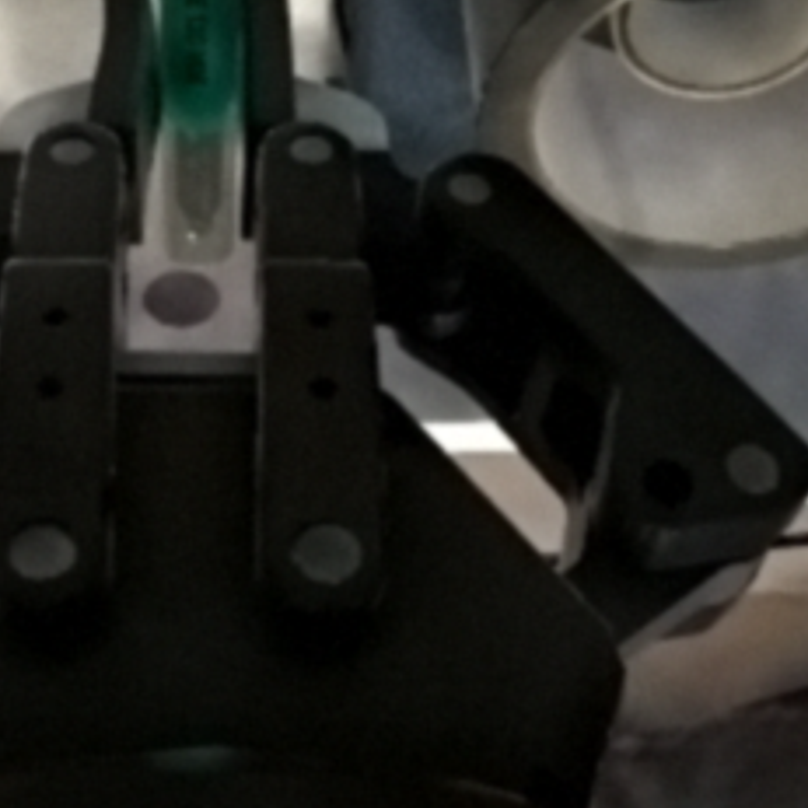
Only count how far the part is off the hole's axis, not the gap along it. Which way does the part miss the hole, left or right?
right

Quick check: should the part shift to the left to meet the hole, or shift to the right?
It should shift to the left.

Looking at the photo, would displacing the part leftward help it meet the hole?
Yes

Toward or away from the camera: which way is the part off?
Toward the camera

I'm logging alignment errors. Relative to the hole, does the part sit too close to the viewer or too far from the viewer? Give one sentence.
It sits too close to the viewer.

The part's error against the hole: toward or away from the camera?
Toward
